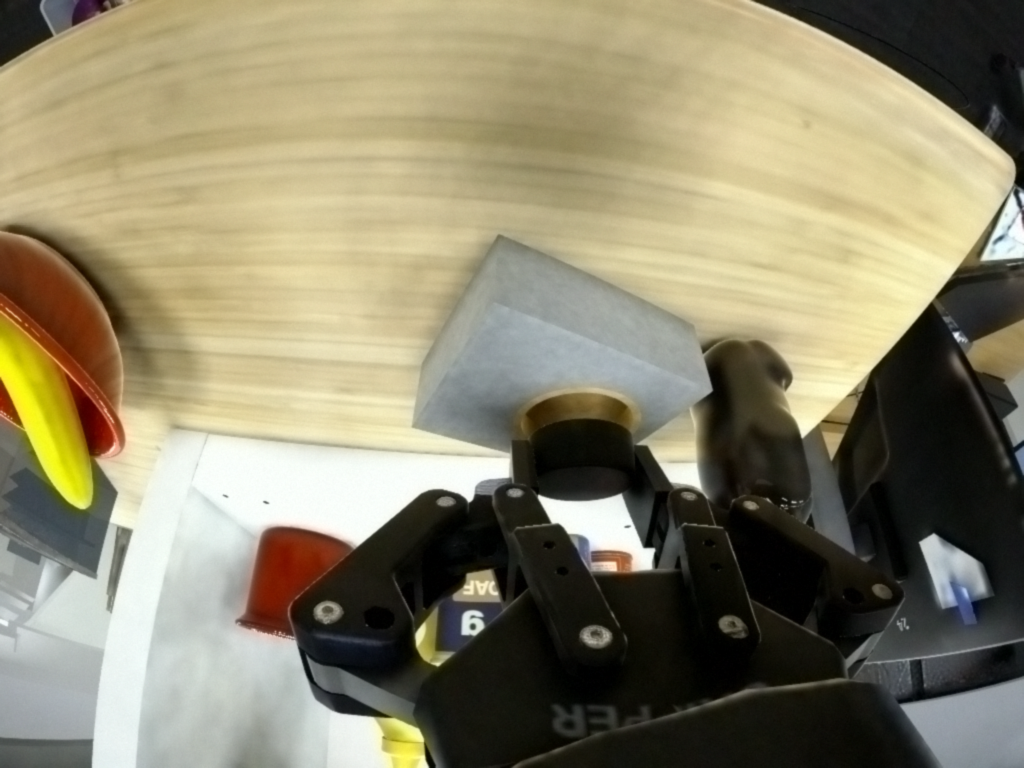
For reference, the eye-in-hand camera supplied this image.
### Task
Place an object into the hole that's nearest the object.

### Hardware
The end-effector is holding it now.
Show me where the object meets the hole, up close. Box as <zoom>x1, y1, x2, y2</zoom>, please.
<zoom>490, 300, 710, 520</zoom>
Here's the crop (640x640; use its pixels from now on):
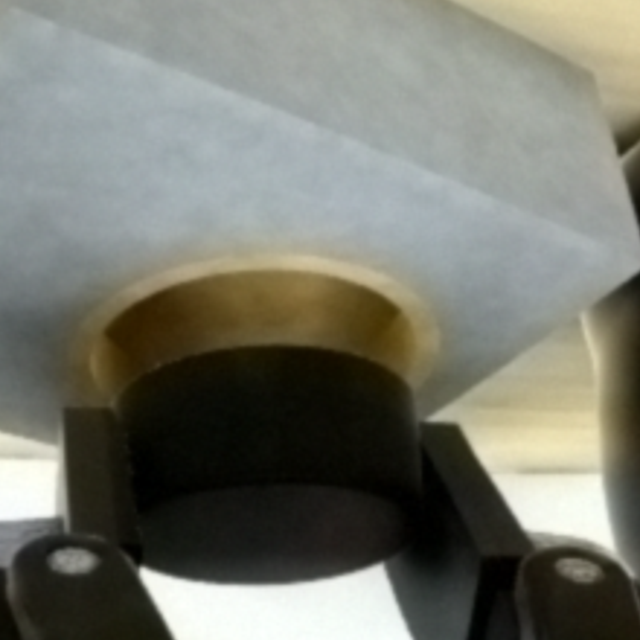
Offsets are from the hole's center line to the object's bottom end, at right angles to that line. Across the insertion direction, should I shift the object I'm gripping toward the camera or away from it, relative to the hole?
I should shift it away from the camera.
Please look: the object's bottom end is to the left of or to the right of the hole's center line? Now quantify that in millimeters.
right, 0.6 mm
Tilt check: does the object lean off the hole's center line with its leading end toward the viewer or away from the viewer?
toward
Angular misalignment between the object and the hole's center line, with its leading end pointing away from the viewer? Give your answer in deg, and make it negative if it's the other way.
-3
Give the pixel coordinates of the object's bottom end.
(262, 416)
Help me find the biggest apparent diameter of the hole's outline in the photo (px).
326 px
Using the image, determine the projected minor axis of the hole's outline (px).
168 px
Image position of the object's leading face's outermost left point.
(109, 422)
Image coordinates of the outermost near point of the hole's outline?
(248, 270)
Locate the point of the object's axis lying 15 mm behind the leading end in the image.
(266, 527)
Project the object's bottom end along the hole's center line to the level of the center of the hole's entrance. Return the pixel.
(257, 338)
